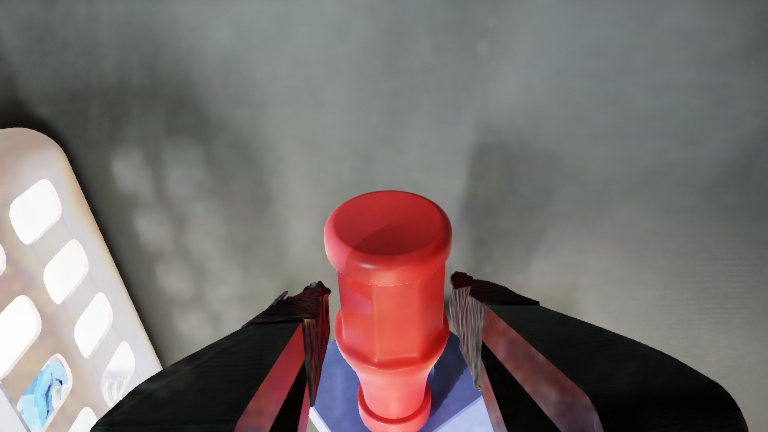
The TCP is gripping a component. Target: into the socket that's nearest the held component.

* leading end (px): [394, 408]
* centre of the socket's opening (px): [396, 377]
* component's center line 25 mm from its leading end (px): [392, 357]
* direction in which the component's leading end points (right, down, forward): [0.03, 0.81, 0.59]
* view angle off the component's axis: 34.9 deg
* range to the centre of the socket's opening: 20.6 cm
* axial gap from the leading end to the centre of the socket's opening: 5 mm
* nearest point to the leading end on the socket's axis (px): [392, 368]
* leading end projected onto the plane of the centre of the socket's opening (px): [398, 418]
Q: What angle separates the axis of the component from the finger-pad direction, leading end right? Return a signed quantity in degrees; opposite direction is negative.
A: 1.5
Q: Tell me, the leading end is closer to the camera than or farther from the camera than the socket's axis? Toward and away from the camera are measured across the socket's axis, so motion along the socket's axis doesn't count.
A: closer
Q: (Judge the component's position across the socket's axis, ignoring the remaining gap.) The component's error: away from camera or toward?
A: Toward the camera.
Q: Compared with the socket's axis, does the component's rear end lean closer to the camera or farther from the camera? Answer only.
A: closer
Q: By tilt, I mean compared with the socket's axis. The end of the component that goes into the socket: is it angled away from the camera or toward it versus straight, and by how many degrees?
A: Away from the camera, 13.2°
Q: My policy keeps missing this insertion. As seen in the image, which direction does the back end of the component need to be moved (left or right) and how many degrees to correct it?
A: Left, 11.7 degrees
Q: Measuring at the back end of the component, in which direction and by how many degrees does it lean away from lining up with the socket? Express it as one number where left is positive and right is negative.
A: -11.7°
